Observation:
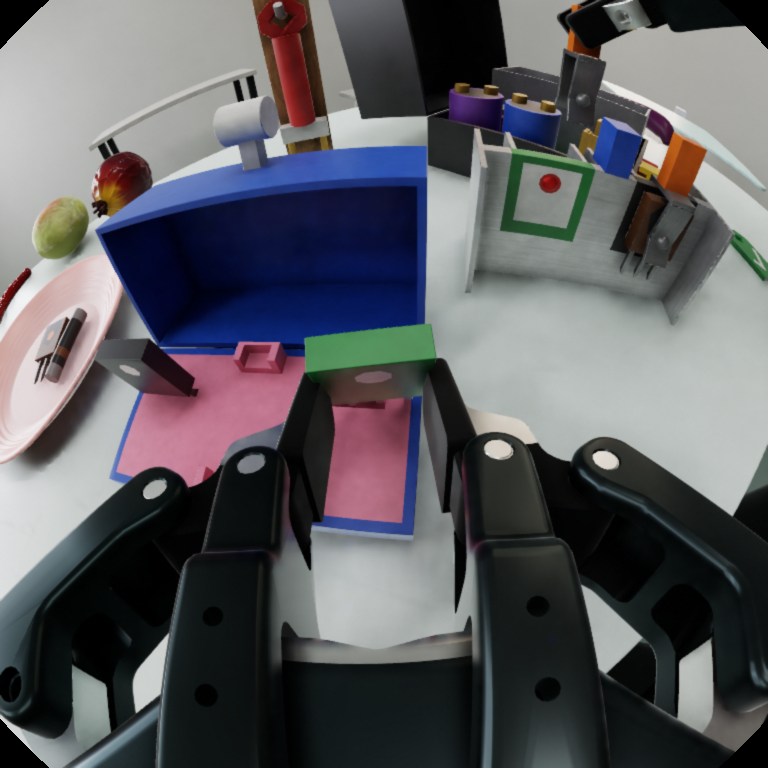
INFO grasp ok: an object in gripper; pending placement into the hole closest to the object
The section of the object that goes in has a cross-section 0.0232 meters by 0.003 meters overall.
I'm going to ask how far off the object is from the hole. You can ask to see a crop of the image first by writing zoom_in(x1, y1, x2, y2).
zoom_in(240, 240, 470, 470)
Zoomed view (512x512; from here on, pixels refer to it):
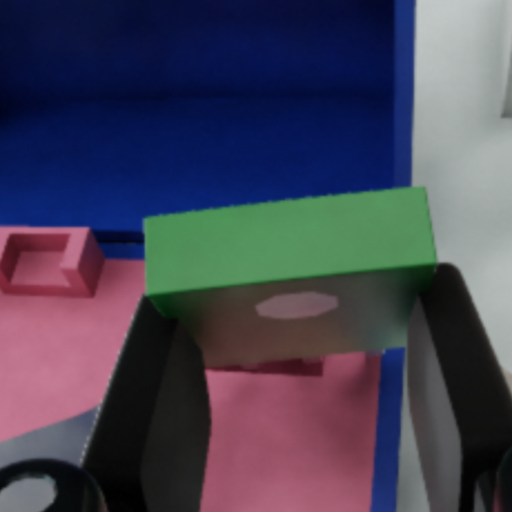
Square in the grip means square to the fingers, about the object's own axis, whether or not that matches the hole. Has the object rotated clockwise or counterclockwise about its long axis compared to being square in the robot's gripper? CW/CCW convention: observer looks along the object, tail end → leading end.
Counterclockwise
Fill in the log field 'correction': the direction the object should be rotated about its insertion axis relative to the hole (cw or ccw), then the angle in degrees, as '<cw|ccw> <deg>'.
cw 10
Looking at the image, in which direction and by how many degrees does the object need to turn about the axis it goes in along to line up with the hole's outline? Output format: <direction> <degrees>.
clockwise 10
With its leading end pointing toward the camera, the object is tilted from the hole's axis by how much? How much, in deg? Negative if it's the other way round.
-15
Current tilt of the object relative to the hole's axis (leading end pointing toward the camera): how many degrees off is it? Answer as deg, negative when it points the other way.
-15
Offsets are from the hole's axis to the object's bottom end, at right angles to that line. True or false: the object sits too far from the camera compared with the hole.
False
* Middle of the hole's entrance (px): [251, 362]
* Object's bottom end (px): [313, 359]
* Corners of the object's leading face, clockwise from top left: [249, 360], [377, 346], [378, 357], [250, 371]
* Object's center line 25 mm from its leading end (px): [304, 317]
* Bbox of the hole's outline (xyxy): [181, 348, 324, 376]
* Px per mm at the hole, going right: 5.8
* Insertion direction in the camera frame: [0.07, 0.51, 0.86]
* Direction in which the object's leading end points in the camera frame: [0.04, 0.28, 0.96]
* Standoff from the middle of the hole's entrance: 1.2 mm
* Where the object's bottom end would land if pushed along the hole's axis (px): [314, 362]
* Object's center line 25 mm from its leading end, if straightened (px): [299, 276]
